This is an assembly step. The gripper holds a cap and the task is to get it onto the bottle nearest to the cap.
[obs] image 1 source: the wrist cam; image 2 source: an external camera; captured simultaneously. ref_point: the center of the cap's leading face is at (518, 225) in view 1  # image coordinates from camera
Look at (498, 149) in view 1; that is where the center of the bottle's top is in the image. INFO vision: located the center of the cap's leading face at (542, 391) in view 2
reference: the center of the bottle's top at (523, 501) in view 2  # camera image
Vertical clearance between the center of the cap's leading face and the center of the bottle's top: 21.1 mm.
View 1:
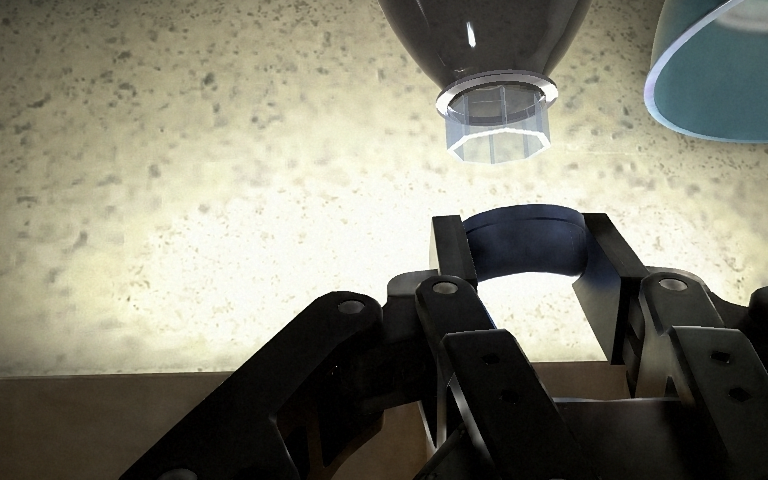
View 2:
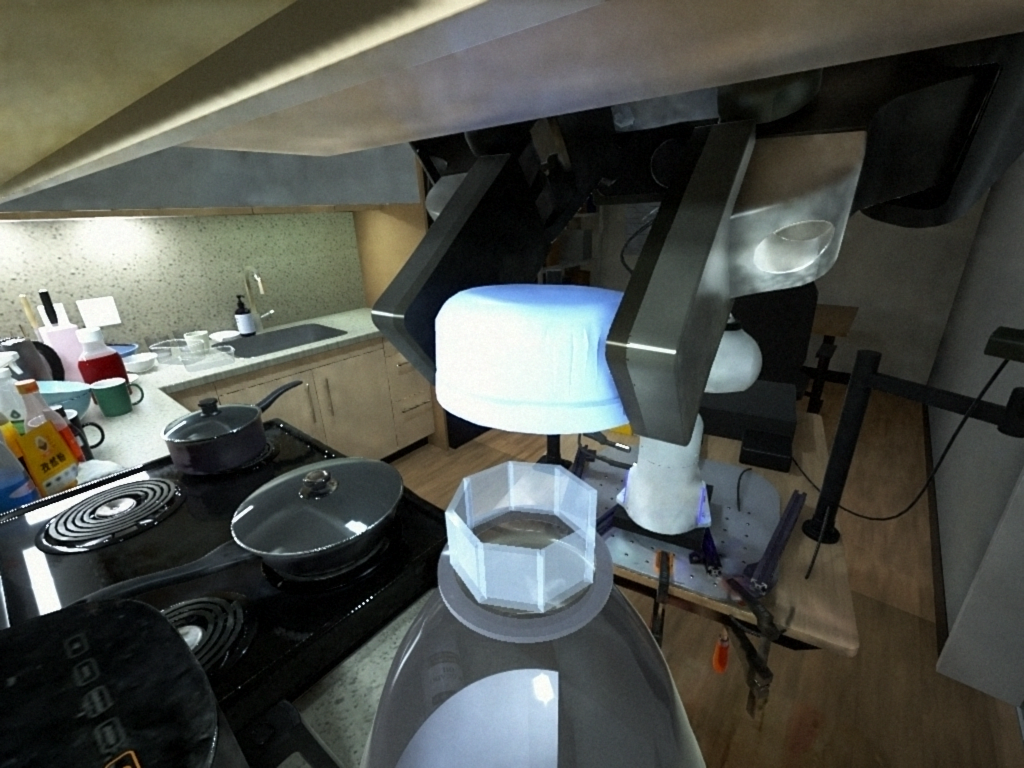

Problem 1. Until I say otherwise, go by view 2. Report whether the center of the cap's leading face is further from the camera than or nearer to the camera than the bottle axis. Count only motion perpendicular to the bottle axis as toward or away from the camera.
Nearer

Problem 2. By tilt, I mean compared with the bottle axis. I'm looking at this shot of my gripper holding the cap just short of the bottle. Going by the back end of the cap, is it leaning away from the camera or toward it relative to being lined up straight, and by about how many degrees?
Away from the camera, 3°

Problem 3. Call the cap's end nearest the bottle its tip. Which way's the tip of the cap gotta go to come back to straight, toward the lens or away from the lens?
Away

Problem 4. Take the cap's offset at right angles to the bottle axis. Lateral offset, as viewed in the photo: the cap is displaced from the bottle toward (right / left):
Right
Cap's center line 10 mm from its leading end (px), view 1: (522, 263)
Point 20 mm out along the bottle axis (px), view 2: (520, 395)
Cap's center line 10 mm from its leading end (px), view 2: (545, 327)
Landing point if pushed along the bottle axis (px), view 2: (543, 505)
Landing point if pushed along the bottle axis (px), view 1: (512, 147)
